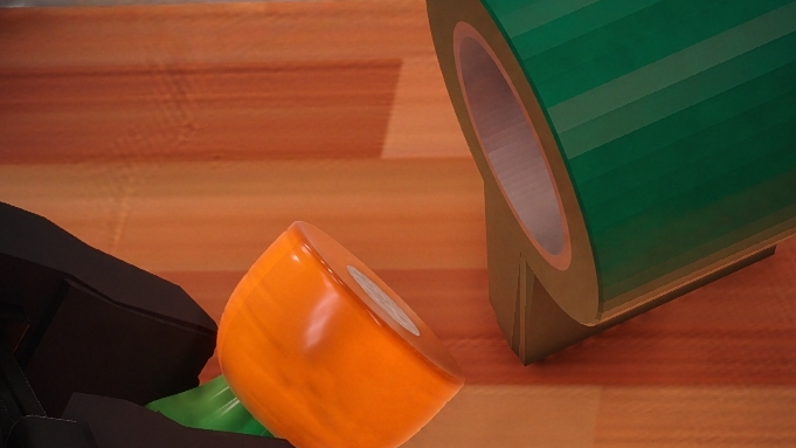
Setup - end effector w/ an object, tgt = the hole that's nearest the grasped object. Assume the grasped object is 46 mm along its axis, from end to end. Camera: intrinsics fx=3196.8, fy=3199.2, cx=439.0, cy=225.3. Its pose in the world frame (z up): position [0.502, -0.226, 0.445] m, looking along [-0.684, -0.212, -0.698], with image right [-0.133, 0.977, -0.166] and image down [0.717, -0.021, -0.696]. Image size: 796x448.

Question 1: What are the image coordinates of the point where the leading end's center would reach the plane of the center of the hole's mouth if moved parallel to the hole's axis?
(549, 223)
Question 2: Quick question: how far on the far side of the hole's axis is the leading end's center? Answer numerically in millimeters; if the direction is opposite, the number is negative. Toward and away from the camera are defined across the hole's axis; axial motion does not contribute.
-4
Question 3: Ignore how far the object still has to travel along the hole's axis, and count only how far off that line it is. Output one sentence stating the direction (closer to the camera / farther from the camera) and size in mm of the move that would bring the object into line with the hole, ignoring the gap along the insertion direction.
Move it 4 mm farther from the camera.
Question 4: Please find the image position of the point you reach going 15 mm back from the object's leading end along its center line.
(315, 366)
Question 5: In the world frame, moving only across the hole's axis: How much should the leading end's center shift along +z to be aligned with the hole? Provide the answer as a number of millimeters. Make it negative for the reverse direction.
7
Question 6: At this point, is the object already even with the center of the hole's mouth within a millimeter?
No
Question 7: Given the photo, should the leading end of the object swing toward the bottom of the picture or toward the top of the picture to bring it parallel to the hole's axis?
Down
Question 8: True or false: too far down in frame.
True
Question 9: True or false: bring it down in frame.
False
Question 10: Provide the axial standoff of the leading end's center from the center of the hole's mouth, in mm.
30
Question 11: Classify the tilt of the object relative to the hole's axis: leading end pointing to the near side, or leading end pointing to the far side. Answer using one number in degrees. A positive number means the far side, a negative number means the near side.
-16
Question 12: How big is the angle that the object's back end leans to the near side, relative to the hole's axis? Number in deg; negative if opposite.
-16
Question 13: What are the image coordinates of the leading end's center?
(381, 298)
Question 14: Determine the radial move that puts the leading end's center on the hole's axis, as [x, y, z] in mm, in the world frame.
[-10.9, -6.7, 7.1]
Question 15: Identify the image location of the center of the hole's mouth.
(509, 145)
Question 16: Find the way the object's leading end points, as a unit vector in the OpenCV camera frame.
[0.69, -0.72, -0.10]
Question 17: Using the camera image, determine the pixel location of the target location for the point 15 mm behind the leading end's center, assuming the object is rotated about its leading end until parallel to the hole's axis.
(294, 336)
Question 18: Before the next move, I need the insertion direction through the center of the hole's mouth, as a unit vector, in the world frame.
[-0.53, 0.85, 0.00]
